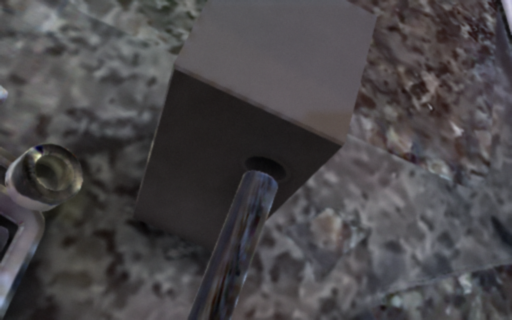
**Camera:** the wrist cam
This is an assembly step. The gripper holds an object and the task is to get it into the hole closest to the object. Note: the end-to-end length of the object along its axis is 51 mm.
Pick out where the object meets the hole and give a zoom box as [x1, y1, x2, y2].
[150, 110, 360, 320]
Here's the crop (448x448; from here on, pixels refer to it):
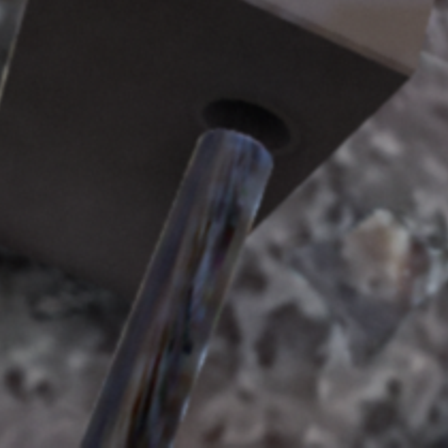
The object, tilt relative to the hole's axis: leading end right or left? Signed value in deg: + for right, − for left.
1
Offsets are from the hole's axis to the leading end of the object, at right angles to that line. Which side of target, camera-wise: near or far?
Far.
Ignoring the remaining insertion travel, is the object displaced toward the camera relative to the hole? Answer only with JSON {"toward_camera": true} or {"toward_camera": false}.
{"toward_camera": false}
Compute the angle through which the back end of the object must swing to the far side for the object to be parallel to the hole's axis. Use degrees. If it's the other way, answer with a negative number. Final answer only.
-6
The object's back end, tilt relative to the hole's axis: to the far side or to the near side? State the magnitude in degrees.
6 degrees to the far side
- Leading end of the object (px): [238, 145]
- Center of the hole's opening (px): [246, 125]
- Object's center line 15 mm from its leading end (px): [181, 297]
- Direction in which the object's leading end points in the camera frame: [0.33, -0.85, 0.41]
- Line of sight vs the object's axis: 68 degrees
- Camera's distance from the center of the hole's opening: 9.4 cm
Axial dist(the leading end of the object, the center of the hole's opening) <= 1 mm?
Yes
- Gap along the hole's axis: 0.9 mm
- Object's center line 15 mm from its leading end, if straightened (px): [187, 293]
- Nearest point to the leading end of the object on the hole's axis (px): [243, 134]
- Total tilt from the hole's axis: 6 degrees
